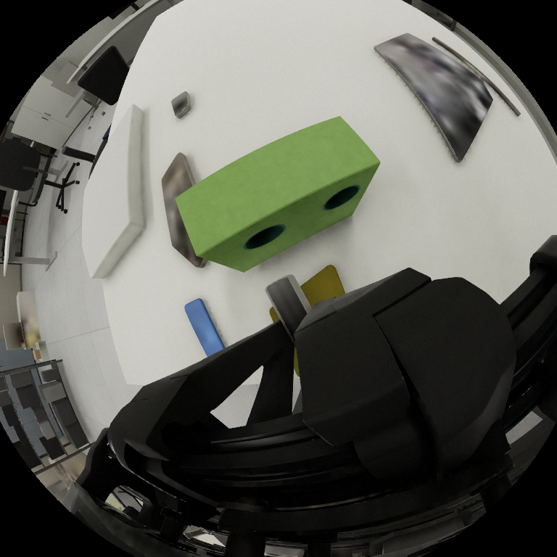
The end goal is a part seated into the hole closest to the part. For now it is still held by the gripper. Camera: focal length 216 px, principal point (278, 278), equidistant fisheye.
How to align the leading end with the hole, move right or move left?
Right
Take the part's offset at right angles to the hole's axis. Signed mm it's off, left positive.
4 mm
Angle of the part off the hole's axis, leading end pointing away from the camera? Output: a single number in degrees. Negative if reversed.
-2.0
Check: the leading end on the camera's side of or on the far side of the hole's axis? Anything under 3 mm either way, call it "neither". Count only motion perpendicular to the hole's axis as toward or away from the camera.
neither
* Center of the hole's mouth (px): (264, 237)
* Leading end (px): (278, 280)
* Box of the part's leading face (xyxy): [263, 272, 292, 288]
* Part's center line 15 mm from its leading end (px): (292, 307)
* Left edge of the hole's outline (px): (246, 247)
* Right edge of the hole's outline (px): (283, 228)
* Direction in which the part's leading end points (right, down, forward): [-0.47, -0.88, 0.09]
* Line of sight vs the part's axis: 85.3 degrees
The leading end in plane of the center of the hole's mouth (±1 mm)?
No
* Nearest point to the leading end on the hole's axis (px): (285, 276)
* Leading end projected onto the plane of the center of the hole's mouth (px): (257, 241)
